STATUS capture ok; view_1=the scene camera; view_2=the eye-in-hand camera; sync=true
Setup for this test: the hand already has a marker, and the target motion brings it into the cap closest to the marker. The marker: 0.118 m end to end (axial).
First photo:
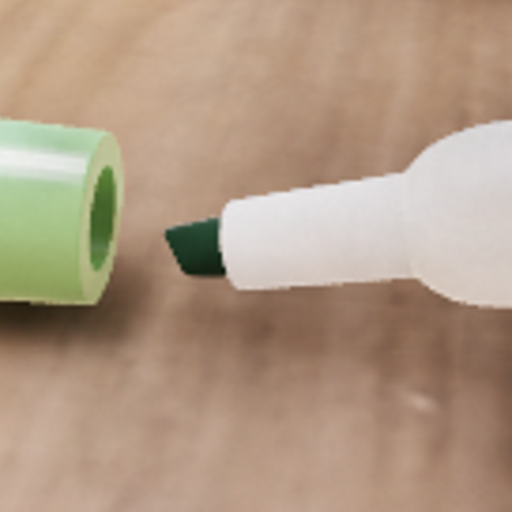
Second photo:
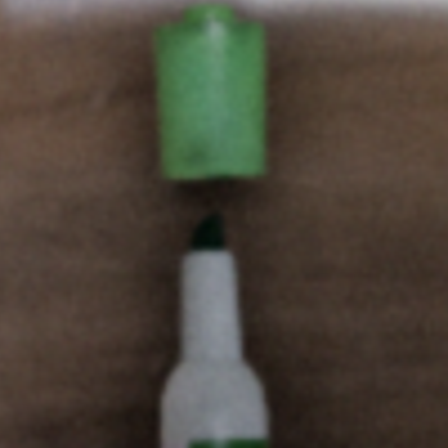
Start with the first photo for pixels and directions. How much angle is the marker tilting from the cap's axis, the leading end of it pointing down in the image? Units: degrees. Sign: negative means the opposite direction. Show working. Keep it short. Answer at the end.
Leading end at (162, 245)
20 mm back along its center line: (378, 220)
If it were straight, that would be at (382, 265)
The difference has a component of 44.6 px up in the image
At about 11.24 px/mm, that's 44.6 / 11.24 = 4.0 mm
Its rear end leans asin(4.0 / 20) = 12° that way, so its leading end points down in the image
So: 12

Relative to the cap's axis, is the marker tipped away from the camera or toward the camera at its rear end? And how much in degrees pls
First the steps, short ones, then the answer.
If it were straight, the marker would be seen about 79° from end-on
It's seen about 71° from end-on
Its rear end leans 79 - 71 = 8° toward the camera, so its leading end points away from the camera
So: 8° toward

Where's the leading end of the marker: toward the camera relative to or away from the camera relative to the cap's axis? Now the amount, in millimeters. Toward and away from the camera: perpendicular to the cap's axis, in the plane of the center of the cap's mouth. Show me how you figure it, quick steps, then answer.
The first photo: leading end at (162, 245), cap at (102, 218)
The second photo: leading end at (211, 213), cap at (214, 177)
Let g be the gap along the axis, d the offset away from the first photo's camera, and s the offset downward in the first photo
s ≈ 1.9 mm
In the first photo it looks 5.6 mm out along the axis: 0.97 g + 0.23 d = 5.6
In the second photo it looks -0.6 mm across the axis (right is positive): 0.82 d - 0.57 s = -0.6
Solving: g = 5.6 mm, d = 0.6 mm
So: 0.6 mm away
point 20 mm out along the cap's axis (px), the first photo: (322, 238)
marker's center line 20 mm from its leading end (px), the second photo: (216, 341)
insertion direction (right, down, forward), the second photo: [-0.03, -0.97, -0.24]
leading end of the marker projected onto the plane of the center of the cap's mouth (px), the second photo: (210, 177)
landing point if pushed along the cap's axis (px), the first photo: (101, 239)

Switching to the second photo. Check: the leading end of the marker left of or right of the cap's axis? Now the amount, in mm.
0.6 mm left

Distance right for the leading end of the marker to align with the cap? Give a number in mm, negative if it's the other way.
0.6

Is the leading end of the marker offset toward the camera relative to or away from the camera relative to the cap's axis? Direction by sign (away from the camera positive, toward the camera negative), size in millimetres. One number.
1.9

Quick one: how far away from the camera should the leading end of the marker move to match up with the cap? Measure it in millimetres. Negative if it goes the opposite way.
-1.9
